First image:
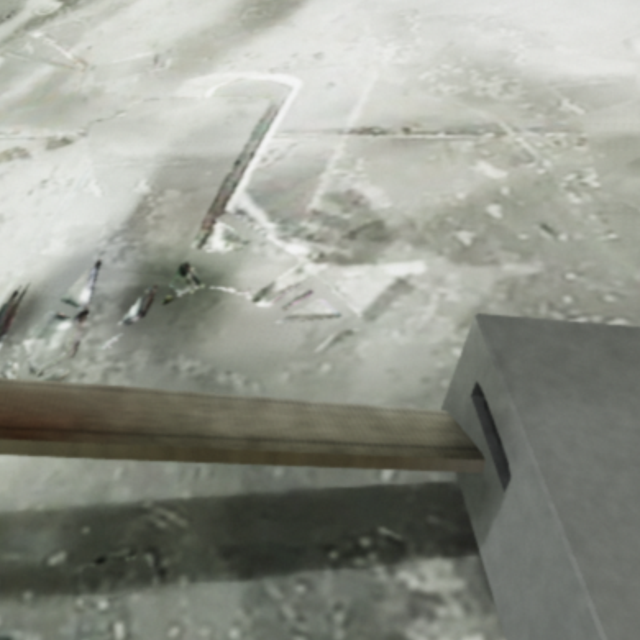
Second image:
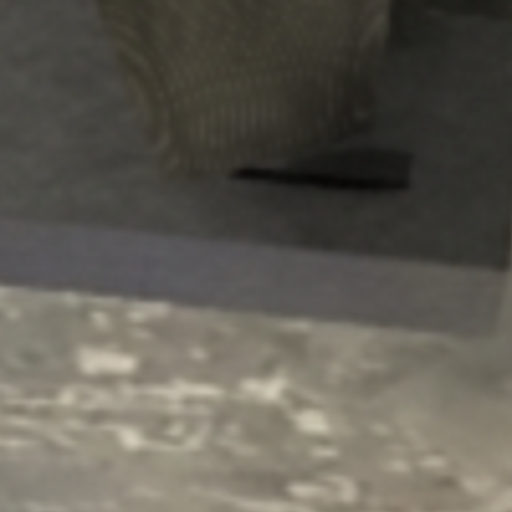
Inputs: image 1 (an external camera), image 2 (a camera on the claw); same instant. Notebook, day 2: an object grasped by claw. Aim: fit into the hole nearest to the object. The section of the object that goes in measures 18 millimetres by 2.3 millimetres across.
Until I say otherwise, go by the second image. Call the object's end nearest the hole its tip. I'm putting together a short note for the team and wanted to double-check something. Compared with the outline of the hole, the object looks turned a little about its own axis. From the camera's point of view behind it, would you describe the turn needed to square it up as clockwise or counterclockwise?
Clockwise
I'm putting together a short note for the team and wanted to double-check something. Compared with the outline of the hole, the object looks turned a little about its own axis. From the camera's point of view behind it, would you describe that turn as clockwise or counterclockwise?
Counterclockwise
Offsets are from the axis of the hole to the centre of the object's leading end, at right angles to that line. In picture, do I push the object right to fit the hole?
Yes
